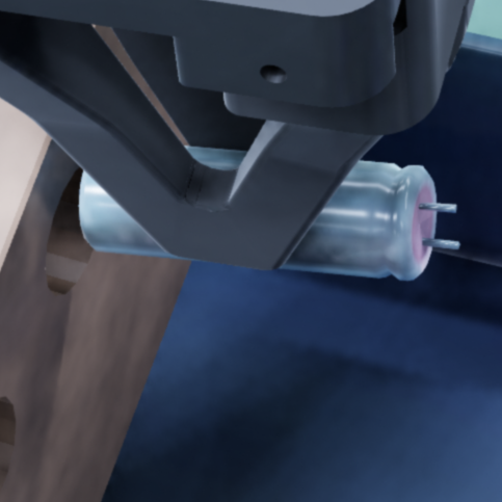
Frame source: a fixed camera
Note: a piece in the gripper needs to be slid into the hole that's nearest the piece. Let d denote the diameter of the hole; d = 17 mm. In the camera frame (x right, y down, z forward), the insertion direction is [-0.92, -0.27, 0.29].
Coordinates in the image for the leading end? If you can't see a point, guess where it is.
[96, 194]
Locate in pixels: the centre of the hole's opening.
[75, 227]
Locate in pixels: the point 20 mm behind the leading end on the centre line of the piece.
[255, 208]
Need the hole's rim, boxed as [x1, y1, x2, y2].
[45, 160, 105, 295]
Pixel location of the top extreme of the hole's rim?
[95, 159]
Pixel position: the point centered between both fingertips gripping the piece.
[240, 204]
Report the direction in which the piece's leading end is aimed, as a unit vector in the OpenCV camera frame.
[-0.95, -0.10, 0.30]
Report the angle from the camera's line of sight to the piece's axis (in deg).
70
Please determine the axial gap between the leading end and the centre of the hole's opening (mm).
3.8
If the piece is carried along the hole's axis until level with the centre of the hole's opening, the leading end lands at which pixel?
[67, 186]
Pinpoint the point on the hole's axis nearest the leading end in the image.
[104, 236]
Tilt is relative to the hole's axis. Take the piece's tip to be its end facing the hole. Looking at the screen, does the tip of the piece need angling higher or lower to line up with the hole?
Higher
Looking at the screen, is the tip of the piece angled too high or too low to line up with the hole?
Too low
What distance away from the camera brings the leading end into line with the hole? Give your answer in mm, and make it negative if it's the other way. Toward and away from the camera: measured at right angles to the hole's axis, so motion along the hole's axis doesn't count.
+6.7
